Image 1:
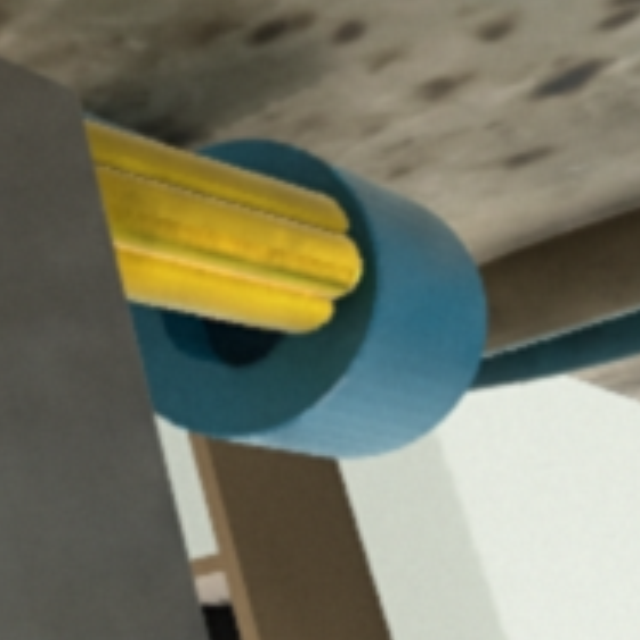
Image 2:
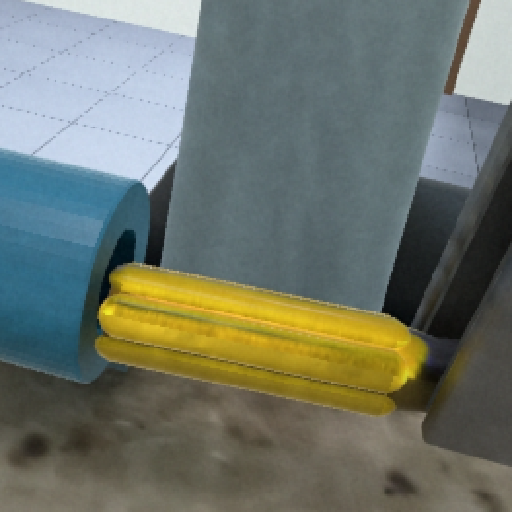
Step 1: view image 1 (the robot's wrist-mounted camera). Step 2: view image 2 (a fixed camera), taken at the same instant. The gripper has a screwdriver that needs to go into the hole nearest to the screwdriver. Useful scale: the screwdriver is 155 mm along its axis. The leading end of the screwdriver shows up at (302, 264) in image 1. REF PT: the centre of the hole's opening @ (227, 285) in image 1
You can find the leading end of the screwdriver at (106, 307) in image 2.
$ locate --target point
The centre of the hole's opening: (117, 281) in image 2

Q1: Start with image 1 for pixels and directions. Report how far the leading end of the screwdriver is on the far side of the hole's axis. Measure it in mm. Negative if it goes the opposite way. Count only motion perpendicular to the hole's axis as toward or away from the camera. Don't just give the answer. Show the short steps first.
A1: Image 1: leading end at (302, 264), hole at (227, 285)
Image 2: leading end at (106, 307), hole at (117, 281)
Let g be the gap along the axis, d the offset away from image 1's camera, and s the offset downward in image 1
s ≈ -5.1 mm
In image 1 it looks -7.1 mm out along the axis: 0.51 g + 0.86 d + 0.02 s = -7.1
In image 2 it looks -0.7 mm out along the axis: 0.97 g + 0.23 d + 0.01 s = -0.7
Solving: g = 1.5 mm, d = -9.0 mm
Answer: -9.0
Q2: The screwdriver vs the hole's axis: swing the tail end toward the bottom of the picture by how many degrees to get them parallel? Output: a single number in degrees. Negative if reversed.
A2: -3
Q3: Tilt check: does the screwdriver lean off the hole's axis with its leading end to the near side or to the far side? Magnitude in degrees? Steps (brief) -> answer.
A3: If it were straight, the screwdriver would be seen about 29° from end-on
It's seen about 35° from end-on
Its tail end leans 35 - 29 = 6° to the far side, so its leading end points to the near side
Answer: near side, 6 degrees
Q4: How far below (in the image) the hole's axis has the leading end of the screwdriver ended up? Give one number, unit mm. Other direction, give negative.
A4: -5.1
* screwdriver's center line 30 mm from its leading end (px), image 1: (132, 219)
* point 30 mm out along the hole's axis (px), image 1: (83, 240)
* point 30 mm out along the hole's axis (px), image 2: (280, 322)
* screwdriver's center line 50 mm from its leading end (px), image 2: (400, 369)
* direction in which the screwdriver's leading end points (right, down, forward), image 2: [-0.98, -0.21, 0.00]
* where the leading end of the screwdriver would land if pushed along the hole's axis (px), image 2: (97, 304)
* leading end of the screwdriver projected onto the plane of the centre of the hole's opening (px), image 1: (308, 267)
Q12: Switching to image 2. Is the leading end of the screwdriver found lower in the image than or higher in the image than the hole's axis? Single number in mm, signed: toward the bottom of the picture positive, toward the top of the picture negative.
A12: 4.7
